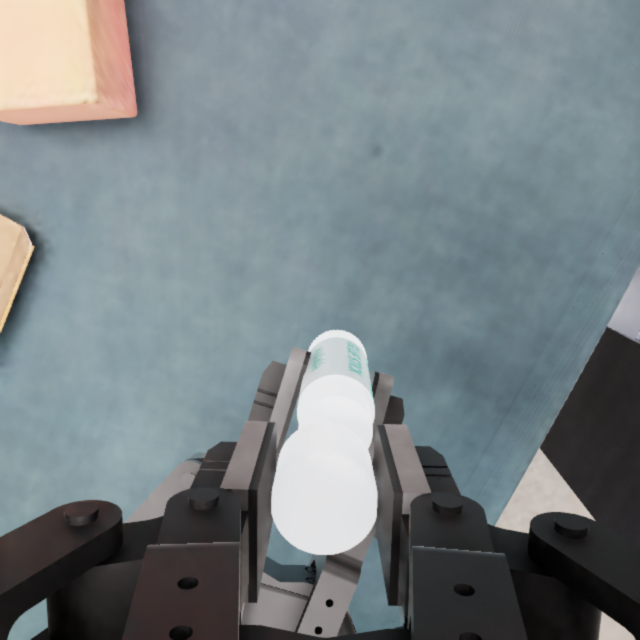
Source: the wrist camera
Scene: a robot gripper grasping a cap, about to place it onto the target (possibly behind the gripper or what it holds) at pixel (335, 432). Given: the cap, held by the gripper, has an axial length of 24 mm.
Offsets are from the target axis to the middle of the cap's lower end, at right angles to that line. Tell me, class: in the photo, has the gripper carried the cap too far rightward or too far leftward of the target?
It has carried it too far leftward.
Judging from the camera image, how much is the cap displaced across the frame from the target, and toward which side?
2.6 mm toward the left
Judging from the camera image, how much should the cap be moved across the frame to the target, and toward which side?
2.6 mm toward the right
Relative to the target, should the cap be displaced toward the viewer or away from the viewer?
Toward the viewer
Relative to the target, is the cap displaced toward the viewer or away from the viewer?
Away from the viewer
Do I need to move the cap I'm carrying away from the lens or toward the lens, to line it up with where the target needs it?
I need to move it toward the lens.
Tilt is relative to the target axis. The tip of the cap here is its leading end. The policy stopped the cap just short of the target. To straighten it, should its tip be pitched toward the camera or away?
Its tip should be pitched toward the camera.
